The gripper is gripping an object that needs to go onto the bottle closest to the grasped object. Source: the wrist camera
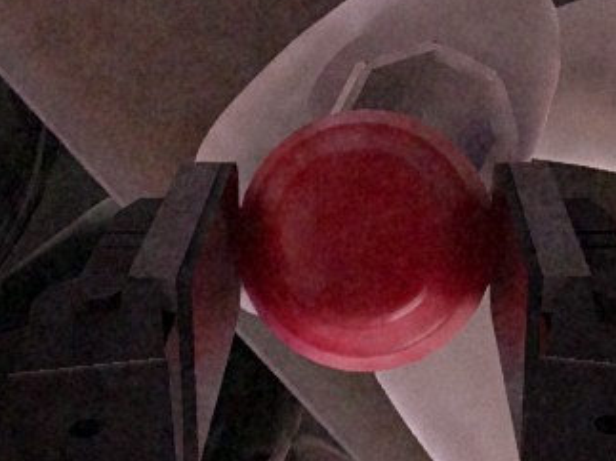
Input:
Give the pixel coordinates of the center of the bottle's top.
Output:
(427, 135)
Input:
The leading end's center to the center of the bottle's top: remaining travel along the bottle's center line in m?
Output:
Can't tell exactly from nearly end-on: probably 0.004 to 0.023 m. A side view would settle it.
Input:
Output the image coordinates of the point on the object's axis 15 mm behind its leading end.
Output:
(362, 238)
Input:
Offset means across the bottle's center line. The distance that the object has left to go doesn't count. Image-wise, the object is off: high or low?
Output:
Low
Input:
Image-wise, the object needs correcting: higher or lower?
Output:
Higher
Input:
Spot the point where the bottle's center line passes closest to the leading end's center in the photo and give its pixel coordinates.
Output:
(444, 138)
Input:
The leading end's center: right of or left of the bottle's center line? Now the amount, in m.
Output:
0.011 m left
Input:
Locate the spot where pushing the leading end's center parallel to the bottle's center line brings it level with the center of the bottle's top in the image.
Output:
(354, 228)
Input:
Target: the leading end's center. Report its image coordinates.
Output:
(366, 238)
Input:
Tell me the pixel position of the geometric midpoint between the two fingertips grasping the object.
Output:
(364, 249)
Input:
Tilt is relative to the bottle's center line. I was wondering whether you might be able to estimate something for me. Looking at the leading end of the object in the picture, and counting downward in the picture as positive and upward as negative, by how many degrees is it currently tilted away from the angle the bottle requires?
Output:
+7°
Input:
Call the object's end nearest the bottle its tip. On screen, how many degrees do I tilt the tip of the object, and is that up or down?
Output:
7°, up
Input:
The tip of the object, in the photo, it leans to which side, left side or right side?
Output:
right
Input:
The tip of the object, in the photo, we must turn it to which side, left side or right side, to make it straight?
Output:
left
